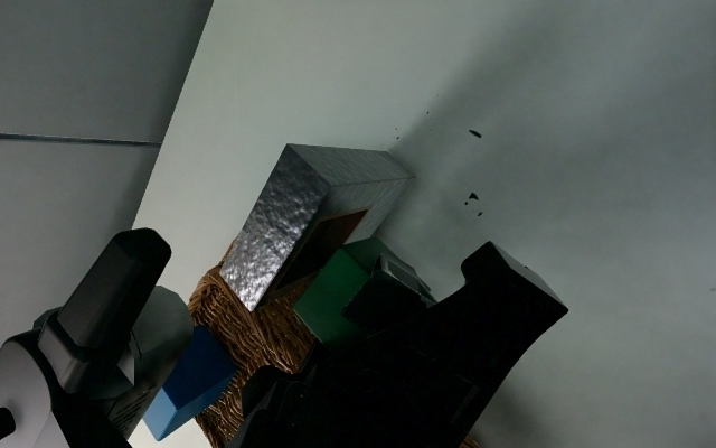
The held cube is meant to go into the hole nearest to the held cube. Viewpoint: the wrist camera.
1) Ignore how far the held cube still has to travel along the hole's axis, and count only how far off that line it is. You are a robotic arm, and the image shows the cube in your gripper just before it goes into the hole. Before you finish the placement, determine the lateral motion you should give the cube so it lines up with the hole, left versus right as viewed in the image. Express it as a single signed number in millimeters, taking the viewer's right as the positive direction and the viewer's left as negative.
+3.8 mm
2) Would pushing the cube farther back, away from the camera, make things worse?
Yes
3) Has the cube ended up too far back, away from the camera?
Yes
